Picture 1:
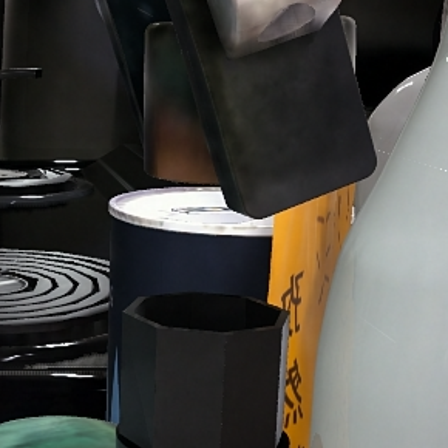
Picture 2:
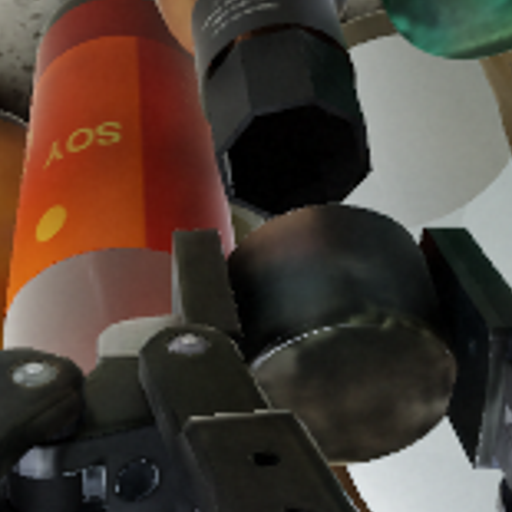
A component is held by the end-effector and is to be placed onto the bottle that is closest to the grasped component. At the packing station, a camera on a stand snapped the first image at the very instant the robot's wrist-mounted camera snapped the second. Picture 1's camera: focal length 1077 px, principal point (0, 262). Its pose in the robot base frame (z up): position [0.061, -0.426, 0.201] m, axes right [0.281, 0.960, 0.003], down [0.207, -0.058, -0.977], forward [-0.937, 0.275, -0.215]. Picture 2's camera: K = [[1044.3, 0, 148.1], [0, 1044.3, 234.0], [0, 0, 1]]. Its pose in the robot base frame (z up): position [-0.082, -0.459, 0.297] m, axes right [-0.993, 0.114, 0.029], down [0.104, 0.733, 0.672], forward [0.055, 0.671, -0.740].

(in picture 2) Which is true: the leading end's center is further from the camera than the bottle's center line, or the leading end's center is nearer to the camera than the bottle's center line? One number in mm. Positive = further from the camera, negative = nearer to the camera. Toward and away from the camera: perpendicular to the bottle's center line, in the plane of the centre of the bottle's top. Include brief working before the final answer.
Picture 2: leading end at (320, 282), bottle at (294, 161)
Picture 1: leading end at (245, 171), bottle at (205, 311)
Let g be the gap along the axis, d the offset away from picture 2's camera, and s the offset to the right in picture 2
s ≈ 0.1 mm
In picture 2 it looks 20.2 mm out along the axis: 0.63 g + 0.77 d = 20.2
In picture 1 it looks 23.7 mm out along the axis: 0.97 g + 0.15 d + 0.21 s = 23.7
Solving: g = 23.3 mm, d = 7.2 mm
=> 7.2
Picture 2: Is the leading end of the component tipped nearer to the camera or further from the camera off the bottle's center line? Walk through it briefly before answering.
Leading end at (320, 282)
20 mm back along its center line: (340, 375)
If it were straight, that would be at (341, 377)
The difference has a component of 2.4 px nearer to the camera
At about 4.27 px/mm, that's 2.4 / 4.27 = 0.6 mm
Its tail end leans asin(0.6 / 20) = 2° that way, so its leading end points further from the camera
=> Further
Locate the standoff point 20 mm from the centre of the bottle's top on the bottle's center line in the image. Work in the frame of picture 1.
(210, 194)
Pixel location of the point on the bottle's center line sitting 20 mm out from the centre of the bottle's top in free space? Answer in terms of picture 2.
(310, 238)
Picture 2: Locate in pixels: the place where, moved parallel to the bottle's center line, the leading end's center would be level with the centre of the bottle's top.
(301, 190)
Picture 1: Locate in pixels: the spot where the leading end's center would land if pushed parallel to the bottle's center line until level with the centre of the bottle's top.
(238, 307)
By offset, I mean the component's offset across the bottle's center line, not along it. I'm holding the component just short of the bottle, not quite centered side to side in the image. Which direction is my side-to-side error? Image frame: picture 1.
Rightward.
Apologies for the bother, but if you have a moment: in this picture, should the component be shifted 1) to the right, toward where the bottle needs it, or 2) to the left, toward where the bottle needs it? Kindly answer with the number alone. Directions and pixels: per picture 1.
2
